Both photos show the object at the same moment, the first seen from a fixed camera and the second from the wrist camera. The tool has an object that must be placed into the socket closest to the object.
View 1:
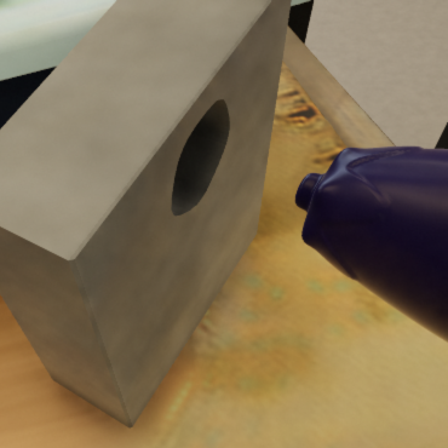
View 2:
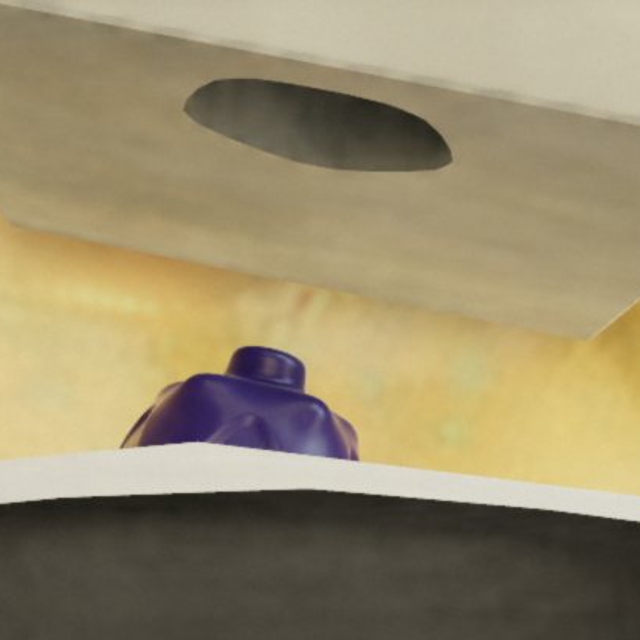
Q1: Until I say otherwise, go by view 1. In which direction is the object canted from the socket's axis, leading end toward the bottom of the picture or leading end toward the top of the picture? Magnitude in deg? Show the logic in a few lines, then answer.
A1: Leading end at (299, 187)
20 mm back along its center line: (407, 223)
If it were straight, that would be at (406, 225)
The difference has a component of 2.1 px toward the top of the picture
At about 5.8 px/mm, that's 2.1 / 5.8 = 0.4 mm
Its tail end leans asin(0.4 / 20) = 1° that way, so its leading end points toward the bottom of the picture
So: 1° down

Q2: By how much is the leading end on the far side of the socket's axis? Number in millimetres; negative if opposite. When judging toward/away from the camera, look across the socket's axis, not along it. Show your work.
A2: View 1: leading end at (299, 187), socket at (201, 160)
View 2: leading end at (271, 350), socket at (317, 129)
Let g be the gap along the axis, d the offset away from view 1's camera, and s the offset downward in view 1
s ≈ -1.4 mm
In view 1 it looks 19.9 mm out along the axis: 0.95 g + 0.32 d = 19.9
In view 2 it looks 0.2 mm across the axis (right is positive): 0.65 d - 0.76 s = 0.2
Solving: g = 21.4 mm, d = -1.3 mm
So: -1.3

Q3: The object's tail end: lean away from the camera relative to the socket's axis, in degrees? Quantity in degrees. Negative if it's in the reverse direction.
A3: -3

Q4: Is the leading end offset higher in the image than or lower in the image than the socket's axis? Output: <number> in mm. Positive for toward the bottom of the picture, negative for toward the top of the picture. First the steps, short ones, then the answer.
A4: Leading end at (299, 187), socket at (201, 160)
Gap along the axis ≈ 21.5 mm
Pushed straight in, it lands at (202, 154)
Its miss has a component of 6.7 px toward the top of the picture
Scale that way ≈ 4.81 px/mm
Offset = 6.7 / 4.81 = 1.4 mm
So: -1.4
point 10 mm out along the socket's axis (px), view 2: (295, 233)
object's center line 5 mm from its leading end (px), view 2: (259, 402)
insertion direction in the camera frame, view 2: [0.21, -0.98, 0.01]
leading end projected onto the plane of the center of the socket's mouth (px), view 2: (320, 124)

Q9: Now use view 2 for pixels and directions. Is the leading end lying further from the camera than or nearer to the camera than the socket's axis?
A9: nearer

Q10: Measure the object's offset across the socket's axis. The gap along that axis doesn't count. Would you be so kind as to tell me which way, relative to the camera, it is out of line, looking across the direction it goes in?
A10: Toward the camera
